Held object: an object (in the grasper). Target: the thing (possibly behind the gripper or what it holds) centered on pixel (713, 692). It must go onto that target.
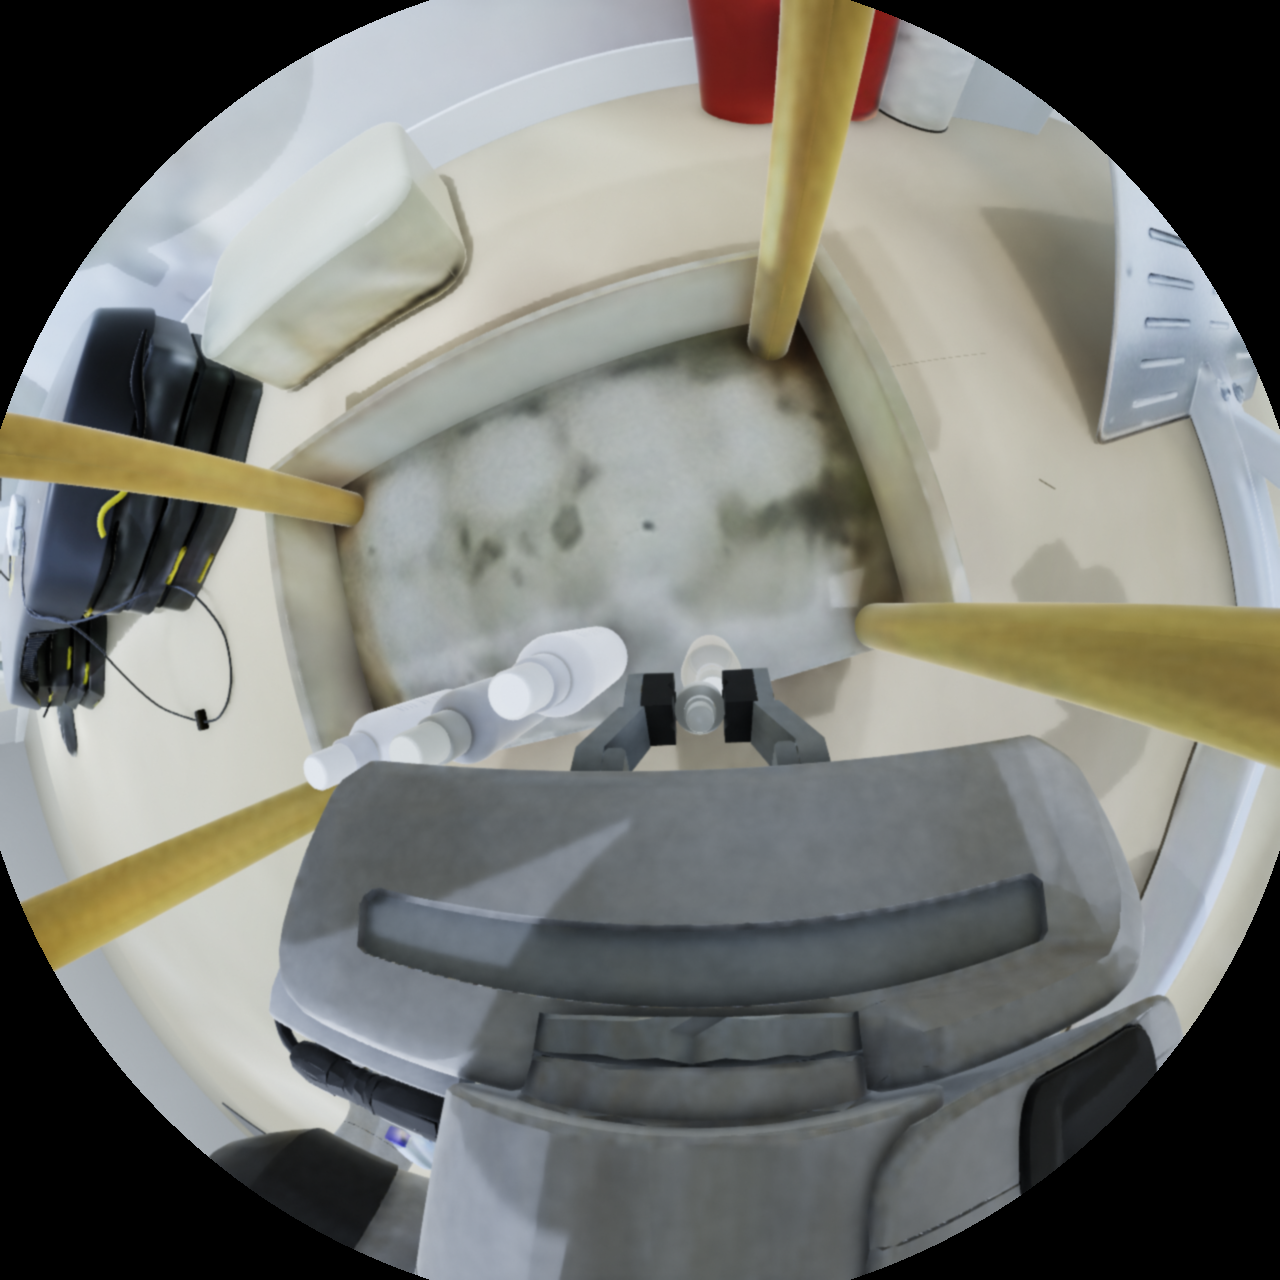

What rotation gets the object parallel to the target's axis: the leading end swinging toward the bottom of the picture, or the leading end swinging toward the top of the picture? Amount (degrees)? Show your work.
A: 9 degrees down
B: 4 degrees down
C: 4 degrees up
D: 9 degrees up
Leading end at [699, 704]
30 mm back along its center line: [700, 719]
If it were straight, that would be at [698, 726]
The difference has a component of 6.8 px toward the top of the picture
At about 3.55 px/mm, that's 6.8 / 3.55 = 1.9 mm
Its rear end leans asin(1.9 / 30) = 4° that way, so its leading end points toward the bottom of the picture
So: C
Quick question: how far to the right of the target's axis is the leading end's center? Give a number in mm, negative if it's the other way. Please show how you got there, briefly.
Leading end at [699, 704], target at [713, 692]
Gap along the axis ≈ 2.7 mm
Pushed straight on, it lands at [699, 702]
Its miss has a component of 12.9 px to the left
Scale that way ≈ 2.93 px/mm
Offset = 12.9 / 2.93 = 4.4 mm
So: -4.4
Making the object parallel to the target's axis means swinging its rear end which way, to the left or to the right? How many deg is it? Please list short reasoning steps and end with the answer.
Leading end at [699, 704]
30 mm back along its center line: [700, 719]
If it were straight, that would be at [698, 726]
The difference has a component of 1.8 px to the right
At about 3.67 px/mm, that's 1.8 / 3.67 = 0.5 mm
Its rear end leans asin(0.5 / 30) = 1° that way, so its leading end points to the left
So: 1 degree left
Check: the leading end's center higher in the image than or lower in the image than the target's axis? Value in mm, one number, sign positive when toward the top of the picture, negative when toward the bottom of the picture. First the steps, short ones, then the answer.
Leading end at [699, 704], target at [713, 692]
Gap along the axis ≈ 2.7 mm
Pushed straight on, it lands at [699, 702]
Its miss has a component of 9.8 px toward the bottom of the picture
Scale that way ≈ 2.88 px/mm
Offset = 9.8 / 2.88 = 3.4 mm
So: -3.4
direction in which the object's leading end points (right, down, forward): [0.12, 0.00, 0.99]
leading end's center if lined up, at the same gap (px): [713, 694]
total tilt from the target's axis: 4 degrees
